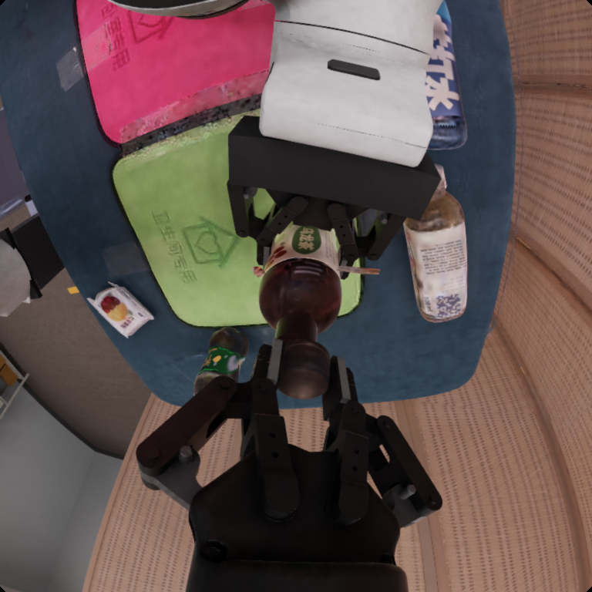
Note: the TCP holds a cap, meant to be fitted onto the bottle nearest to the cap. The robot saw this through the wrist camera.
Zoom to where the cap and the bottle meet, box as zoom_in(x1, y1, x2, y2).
zoom_in(250, 310, 360, 420)
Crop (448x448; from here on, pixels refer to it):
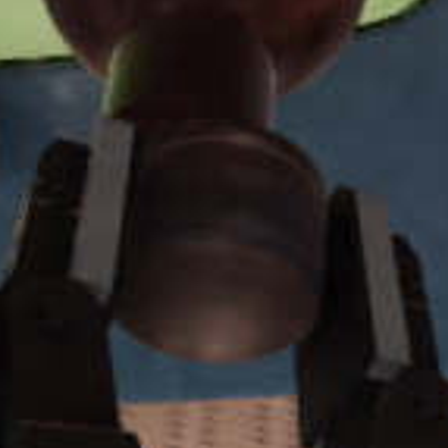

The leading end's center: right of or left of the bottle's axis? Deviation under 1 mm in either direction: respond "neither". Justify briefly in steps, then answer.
Leading end at (221, 190), bottle at (183, 159)
Gap along the axis ≈ 3.7 mm
Pushed straight on, it lands at (223, 173)
Its miss has a component of 41.1 px right
Scale that way ≈ 6.35 px/mm
Offset = 41.1 / 6.35 = 6.5 mm
Final answer: right

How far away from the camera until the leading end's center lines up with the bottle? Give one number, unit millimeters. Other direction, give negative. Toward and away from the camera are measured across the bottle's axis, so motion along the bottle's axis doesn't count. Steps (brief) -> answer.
Leading end at (221, 190), bottle at (183, 159)
Gap along the axis ≈ 3.7 mm
Pushed straight on, it lands at (223, 173)
Its miss has a component of 10.1 px away from the camera
Scale that way ≈ 4.24 px/mm
Offset = 10.1 / 4.24 = 2.4 mm
Final answer: -2.4

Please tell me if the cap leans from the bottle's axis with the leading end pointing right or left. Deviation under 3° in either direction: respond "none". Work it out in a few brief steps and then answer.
Leading end at (221, 190)
20 mm back along its center line: (211, 293)
If it were straight, that would be at (214, 293)
The difference has a component of 2.1 px left
At about 6.93 px/mm, that's 2.1 / 6.93 = 0.3 mm
Its tail end leans asin(0.3 / 20) = 1° that way, so its leading end points right
Final answer: none

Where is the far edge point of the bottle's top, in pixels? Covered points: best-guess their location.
(179, 215)

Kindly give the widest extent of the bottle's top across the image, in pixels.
177 px

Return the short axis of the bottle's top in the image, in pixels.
118 px

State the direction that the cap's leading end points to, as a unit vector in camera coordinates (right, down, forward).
[0.09, -0.60, 0.80]

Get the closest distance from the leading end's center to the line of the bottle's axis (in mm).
6.9 mm
